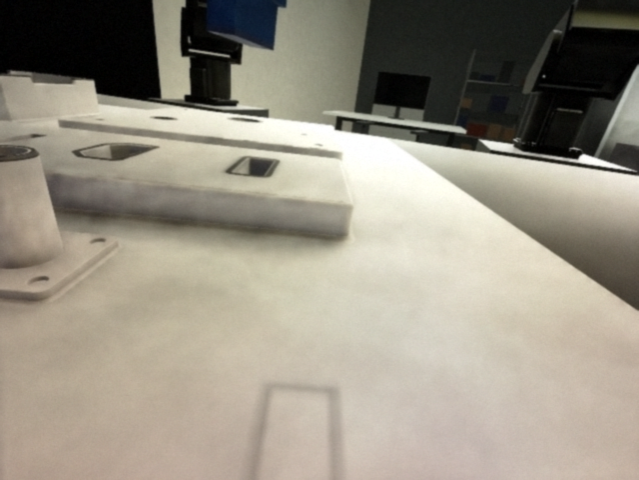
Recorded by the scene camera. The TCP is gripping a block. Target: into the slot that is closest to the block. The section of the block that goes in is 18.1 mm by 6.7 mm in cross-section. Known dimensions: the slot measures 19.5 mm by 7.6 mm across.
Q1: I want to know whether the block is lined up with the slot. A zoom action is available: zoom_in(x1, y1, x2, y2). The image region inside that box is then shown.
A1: zoom_in(80, 0, 390, 310)
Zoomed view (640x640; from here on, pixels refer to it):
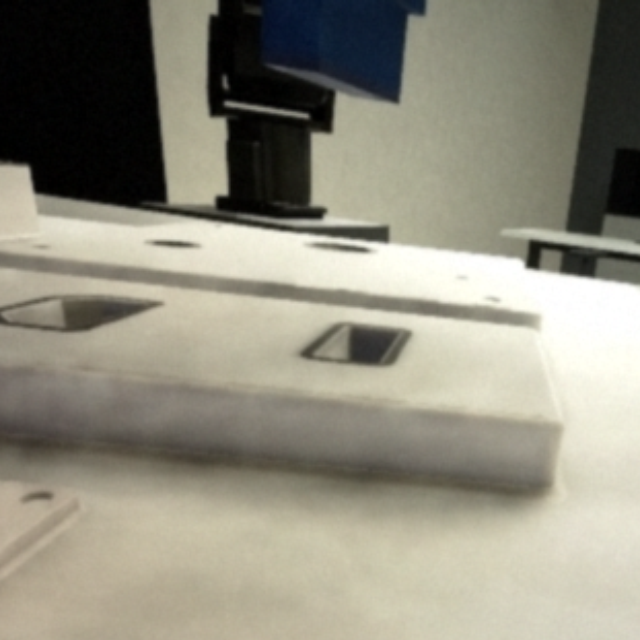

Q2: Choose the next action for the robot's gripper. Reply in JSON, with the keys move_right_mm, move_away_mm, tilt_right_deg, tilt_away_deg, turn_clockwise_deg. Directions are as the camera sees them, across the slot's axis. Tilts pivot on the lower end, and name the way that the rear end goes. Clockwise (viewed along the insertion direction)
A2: {"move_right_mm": 3.5, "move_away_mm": 0.4, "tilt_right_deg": -4, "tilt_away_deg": 1, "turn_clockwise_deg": -18}

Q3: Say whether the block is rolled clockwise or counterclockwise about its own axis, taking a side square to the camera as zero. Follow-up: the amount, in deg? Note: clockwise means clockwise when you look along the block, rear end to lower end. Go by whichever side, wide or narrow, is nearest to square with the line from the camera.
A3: 31° clockwise

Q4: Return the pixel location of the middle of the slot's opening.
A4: (361, 341)

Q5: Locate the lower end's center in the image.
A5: (336, 85)

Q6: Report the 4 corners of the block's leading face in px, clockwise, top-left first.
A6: (260, 63), (318, 72), (399, 104), (351, 96)

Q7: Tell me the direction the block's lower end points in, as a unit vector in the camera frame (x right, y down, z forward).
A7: [-0.17, 0.89, 0.42]

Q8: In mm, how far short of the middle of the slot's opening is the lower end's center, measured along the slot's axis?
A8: 28 mm

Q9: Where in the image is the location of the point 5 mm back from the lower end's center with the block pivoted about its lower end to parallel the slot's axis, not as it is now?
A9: (337, 32)

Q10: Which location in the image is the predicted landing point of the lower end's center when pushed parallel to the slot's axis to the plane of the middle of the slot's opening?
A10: (334, 340)

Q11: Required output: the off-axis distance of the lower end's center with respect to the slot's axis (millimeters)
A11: 3
